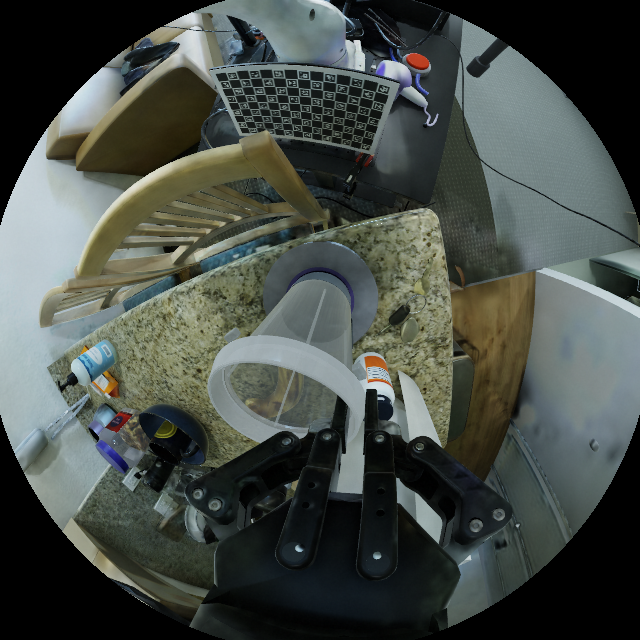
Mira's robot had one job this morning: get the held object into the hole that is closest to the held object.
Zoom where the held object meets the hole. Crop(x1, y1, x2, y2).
crop(170, 190, 430, 450)
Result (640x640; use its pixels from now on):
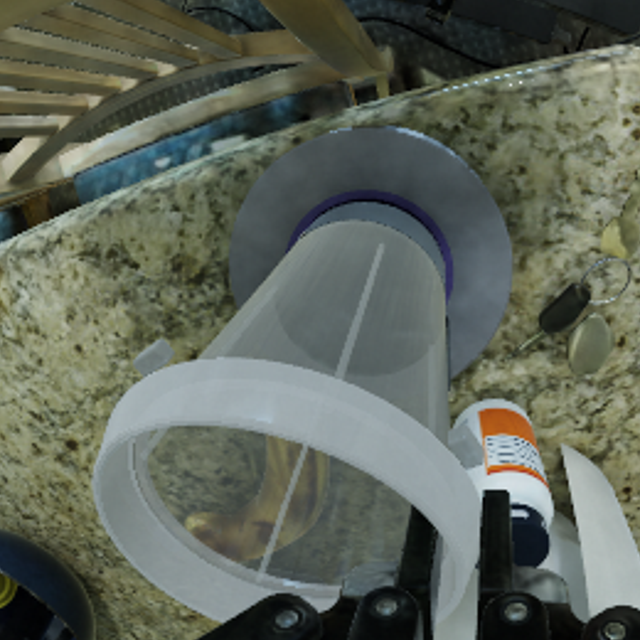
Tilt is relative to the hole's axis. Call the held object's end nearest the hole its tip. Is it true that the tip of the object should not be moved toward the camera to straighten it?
Yes
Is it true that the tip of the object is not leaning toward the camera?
No
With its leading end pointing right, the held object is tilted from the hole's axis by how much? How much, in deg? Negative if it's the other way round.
1
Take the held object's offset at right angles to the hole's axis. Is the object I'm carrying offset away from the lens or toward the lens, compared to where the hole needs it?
It's offset toward the lens.
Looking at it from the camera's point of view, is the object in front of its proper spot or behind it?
front
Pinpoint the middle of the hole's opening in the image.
(367, 274)
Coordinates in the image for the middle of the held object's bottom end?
(369, 272)
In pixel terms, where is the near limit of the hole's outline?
(390, 202)
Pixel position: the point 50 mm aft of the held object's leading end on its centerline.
(349, 329)
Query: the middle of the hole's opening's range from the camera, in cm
27.4 cm
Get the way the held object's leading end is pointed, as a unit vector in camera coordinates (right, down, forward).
[0.16, -0.52, 0.84]
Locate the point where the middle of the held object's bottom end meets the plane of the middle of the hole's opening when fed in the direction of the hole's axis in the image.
(371, 267)
